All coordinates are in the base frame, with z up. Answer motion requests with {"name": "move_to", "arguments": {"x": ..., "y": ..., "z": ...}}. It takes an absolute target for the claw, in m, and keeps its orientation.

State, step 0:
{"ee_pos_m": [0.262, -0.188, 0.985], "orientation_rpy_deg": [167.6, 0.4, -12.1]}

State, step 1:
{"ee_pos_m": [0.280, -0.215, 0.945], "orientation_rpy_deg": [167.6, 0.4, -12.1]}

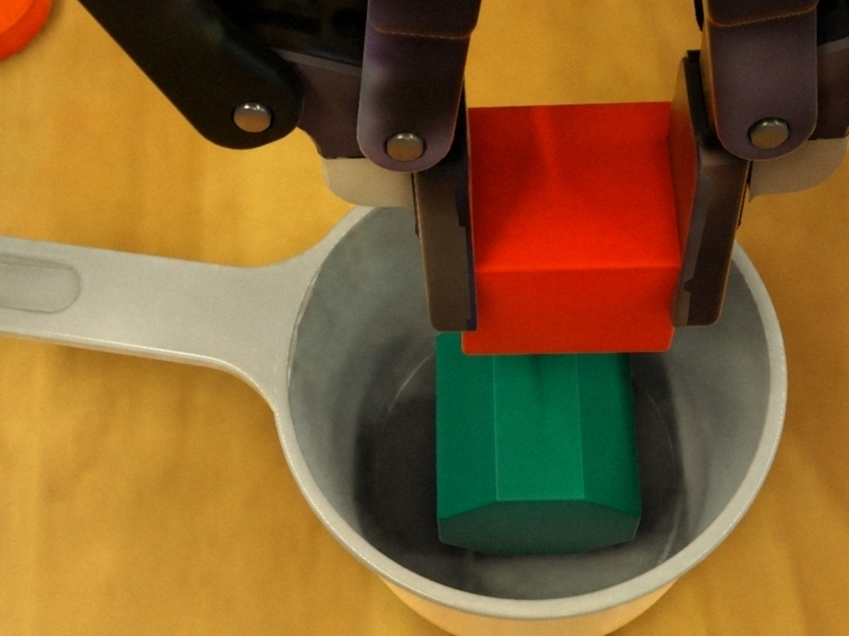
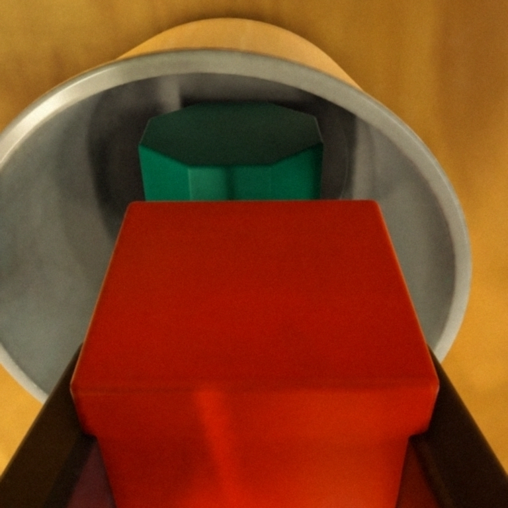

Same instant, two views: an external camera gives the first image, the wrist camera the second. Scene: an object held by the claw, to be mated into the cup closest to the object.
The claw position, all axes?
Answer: [0.280, -0.215, 0.945]
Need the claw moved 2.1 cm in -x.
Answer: {"name": "move_to", "arguments": {"x": 0.259, "y": -0.215, "z": 0.945}}
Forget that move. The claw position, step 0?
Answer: [0.262, -0.188, 0.985]
